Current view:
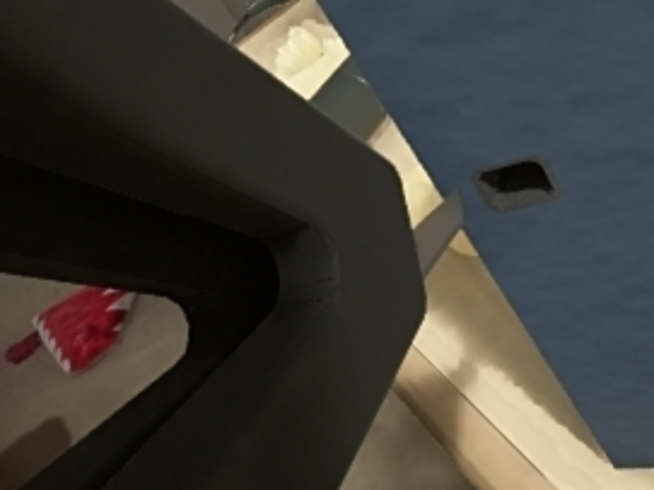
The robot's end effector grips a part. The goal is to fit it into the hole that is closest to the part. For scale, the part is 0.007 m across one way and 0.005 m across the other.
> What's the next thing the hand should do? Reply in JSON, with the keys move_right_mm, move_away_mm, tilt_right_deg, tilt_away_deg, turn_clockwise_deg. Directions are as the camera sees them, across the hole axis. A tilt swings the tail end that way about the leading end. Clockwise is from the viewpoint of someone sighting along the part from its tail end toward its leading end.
{"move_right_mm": 6.2, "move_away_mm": -1.9, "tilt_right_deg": 10, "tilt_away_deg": 8, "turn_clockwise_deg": 0}
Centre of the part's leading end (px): (460, 189)
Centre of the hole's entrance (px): (515, 185)
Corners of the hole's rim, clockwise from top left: (474, 174), (537, 157), (557, 196), (495, 210)
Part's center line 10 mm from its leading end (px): (429, 236)
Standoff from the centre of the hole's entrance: 0.9 mm
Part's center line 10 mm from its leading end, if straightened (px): (442, 249)
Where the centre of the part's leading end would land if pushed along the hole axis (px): (462, 184)
